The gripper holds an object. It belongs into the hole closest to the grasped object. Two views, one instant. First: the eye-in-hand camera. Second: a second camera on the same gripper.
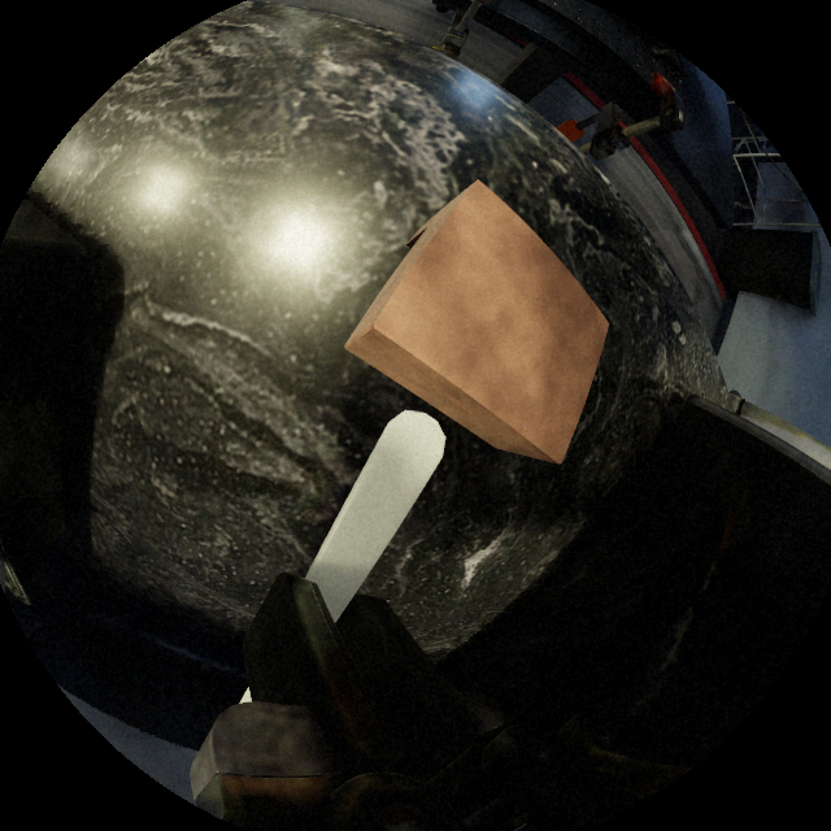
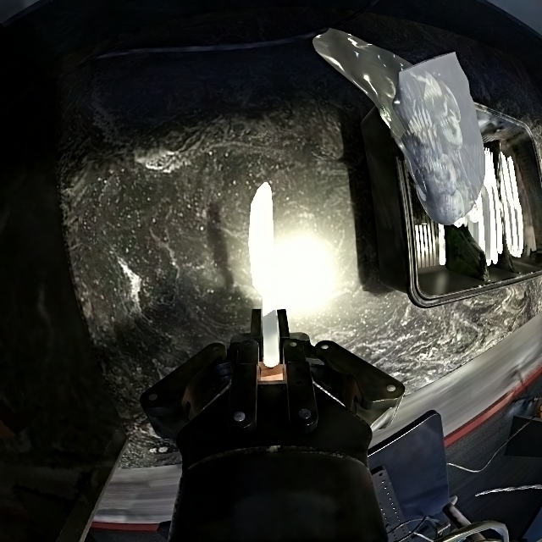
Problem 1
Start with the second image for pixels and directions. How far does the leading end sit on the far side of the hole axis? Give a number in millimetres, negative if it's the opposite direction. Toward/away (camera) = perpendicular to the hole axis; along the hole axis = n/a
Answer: -3.5
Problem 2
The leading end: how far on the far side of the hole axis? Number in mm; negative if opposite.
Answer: -3.5
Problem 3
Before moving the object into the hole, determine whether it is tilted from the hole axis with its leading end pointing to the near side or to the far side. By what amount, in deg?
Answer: near side, 0.2°
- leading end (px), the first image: [429, 416]
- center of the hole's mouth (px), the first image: [454, 401]
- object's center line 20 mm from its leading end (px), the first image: [377, 510]
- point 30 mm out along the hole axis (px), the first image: [385, 528]
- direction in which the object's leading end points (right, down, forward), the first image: [0.48, -0.87, 0.14]
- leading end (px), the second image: [272, 366]
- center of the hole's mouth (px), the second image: [265, 369]
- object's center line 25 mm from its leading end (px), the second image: [270, 343]
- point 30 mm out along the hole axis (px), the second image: [262, 342]
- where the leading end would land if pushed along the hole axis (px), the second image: [272, 371]
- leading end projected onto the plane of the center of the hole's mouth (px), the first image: [445, 387]
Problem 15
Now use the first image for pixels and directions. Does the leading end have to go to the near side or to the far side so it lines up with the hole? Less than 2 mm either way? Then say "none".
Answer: far side
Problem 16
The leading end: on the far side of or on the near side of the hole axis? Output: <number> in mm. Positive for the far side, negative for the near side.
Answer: -6.0
